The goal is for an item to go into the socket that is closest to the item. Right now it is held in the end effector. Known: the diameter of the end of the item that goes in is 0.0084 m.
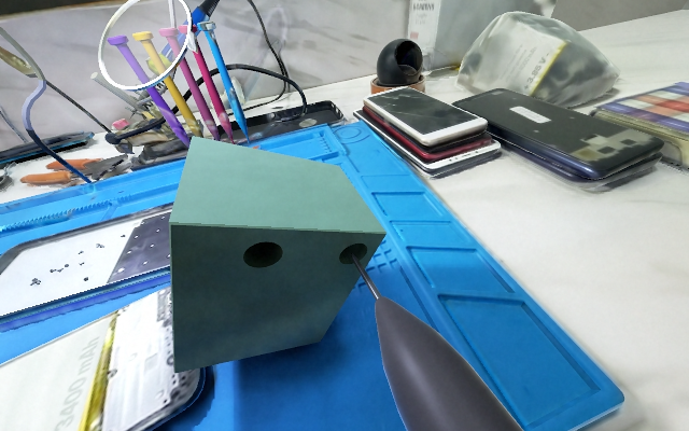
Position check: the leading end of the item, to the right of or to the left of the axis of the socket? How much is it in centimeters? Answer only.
0.06 cm left
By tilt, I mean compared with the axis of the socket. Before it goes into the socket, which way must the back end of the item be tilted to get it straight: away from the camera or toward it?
The back end must be tilted 19° away from the camera.
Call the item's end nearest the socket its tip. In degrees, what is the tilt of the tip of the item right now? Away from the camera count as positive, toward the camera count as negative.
+19°
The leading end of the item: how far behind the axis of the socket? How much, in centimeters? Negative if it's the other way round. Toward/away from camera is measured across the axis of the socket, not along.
-0.16
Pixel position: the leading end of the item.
[351, 254]
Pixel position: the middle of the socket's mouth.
[353, 254]
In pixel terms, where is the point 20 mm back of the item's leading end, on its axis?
[375, 292]
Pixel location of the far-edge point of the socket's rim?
[357, 261]
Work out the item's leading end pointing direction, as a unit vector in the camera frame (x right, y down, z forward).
[-0.29, -0.36, 0.89]
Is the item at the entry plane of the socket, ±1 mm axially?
Yes
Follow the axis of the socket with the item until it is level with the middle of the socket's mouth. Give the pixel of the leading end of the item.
[350, 252]
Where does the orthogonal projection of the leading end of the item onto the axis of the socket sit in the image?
[354, 255]
